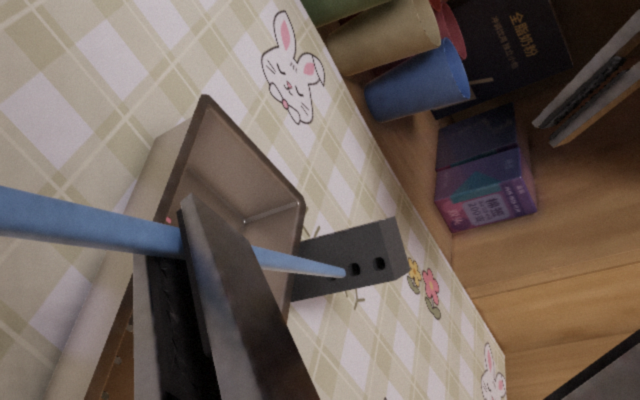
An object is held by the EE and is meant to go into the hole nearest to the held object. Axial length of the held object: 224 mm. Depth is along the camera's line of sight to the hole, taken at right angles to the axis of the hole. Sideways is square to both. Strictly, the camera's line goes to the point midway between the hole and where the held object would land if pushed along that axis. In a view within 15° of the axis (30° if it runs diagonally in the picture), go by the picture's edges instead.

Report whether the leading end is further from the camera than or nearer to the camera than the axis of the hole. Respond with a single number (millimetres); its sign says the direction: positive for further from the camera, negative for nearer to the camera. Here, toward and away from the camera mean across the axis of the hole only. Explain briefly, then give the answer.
Leading end at (341, 273), hole at (354, 269)
Gap along the axis ≈ 21.5 mm
Pushed straight in, it lands at (358, 264)
Its miss has a component of 6.1 px nearer to the camera
Scale that way ≈ 1.64 px/mm
Offset = 6.1 / 1.64 = 3.7 mm
Answer: -3.7
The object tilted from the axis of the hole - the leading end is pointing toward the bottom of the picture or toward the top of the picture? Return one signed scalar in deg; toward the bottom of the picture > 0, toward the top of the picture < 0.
9
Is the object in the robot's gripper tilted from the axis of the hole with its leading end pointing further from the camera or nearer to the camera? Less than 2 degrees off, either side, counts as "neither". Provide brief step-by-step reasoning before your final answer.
Leading end at (341, 273)
50 mm back along its center line: (312, 267)
If it were straight, that would be at (292, 297)
The difference has a component of 27.4 px nearer to the camera
At about 1.96 px/mm, that's 27.4 / 1.96 = 14.0 mm
Its rear end leans asin(14.0 / 50) = 16° that way, so its leading end points further from the camera
Answer: further
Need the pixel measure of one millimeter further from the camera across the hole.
1.6
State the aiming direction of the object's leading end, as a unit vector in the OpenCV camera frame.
[0.29, 0.16, 0.94]
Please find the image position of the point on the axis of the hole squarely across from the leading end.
(336, 278)
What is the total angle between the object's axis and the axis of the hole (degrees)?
19
